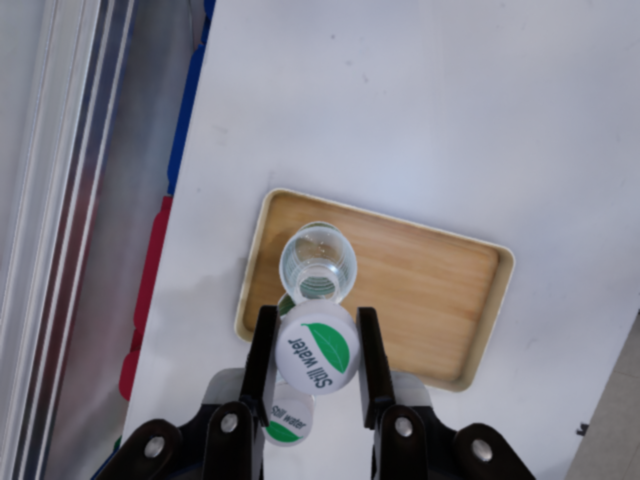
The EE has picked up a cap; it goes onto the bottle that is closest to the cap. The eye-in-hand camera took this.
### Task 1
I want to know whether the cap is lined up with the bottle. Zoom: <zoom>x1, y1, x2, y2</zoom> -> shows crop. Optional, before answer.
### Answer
<zoom>200, 220, 380, 400</zoom>
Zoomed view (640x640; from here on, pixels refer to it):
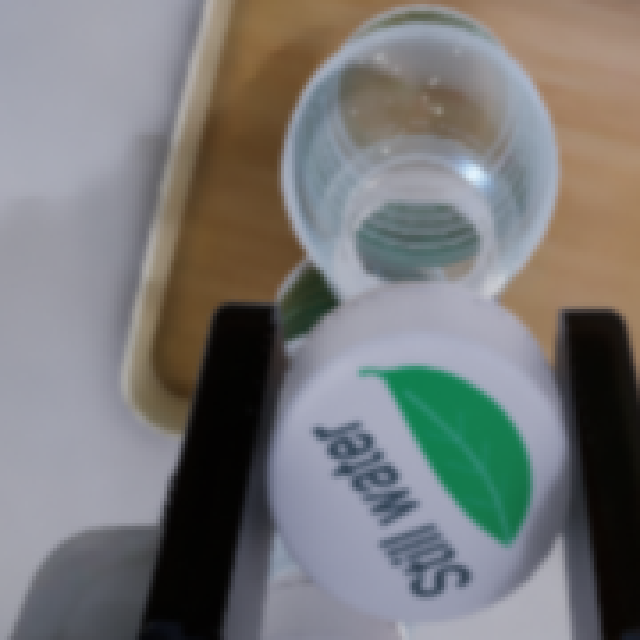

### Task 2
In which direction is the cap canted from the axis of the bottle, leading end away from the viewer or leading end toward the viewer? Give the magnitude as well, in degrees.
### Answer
1.3° away

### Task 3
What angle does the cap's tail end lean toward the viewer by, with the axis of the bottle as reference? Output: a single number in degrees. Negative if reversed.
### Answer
1.3

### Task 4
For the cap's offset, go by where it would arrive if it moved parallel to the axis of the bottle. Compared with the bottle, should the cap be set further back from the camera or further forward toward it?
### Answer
Further forward

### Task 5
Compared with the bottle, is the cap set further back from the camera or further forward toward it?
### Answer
Further back
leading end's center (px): x=420, y=416
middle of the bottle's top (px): x=416, y=267
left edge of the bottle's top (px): x=333, y=264
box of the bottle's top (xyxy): [333, 185, 499, 346]
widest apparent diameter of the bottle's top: 166 px
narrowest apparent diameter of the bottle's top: 160 px
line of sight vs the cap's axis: 25.0°
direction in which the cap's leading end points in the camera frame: [0.00, -0.10, 0.99]
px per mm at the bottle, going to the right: 6.5
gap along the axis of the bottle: 37 mm
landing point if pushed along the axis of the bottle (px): x=422, y=304
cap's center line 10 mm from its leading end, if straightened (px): x=419, y=459
